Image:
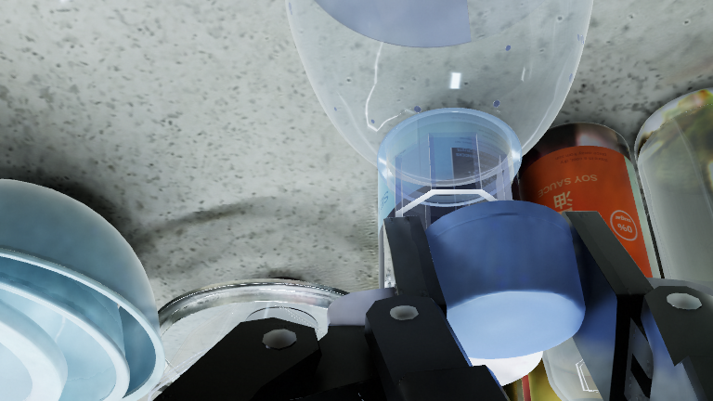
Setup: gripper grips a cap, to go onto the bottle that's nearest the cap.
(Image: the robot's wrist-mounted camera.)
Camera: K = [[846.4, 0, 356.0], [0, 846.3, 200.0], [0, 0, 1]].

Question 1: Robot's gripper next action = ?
Swing the cap's back end 2 deg left and 4 deg toward the camera, pivoting on its leading end. Shift the cap 7.6 mm left and 1.9 mm toward the camera. Then push it straight on.
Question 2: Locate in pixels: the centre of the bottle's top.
(453, 226)
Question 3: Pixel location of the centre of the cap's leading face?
(493, 243)
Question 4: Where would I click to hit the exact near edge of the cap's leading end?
(491, 200)
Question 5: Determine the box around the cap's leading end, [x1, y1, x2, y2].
[417, 199, 570, 280]
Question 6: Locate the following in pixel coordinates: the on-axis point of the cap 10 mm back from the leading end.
(500, 287)
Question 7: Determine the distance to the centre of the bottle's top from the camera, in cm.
17.0 cm
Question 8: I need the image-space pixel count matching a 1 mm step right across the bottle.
5.0
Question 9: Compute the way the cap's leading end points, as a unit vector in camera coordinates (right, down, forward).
[-0.03, -0.82, 0.58]
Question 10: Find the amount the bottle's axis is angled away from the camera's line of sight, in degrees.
53 deg
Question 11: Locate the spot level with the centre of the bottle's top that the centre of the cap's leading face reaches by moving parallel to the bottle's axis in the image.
(491, 228)
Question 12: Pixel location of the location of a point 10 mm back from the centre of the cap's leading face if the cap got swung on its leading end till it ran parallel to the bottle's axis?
(497, 285)
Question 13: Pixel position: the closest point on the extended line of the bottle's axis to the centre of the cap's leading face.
(454, 240)
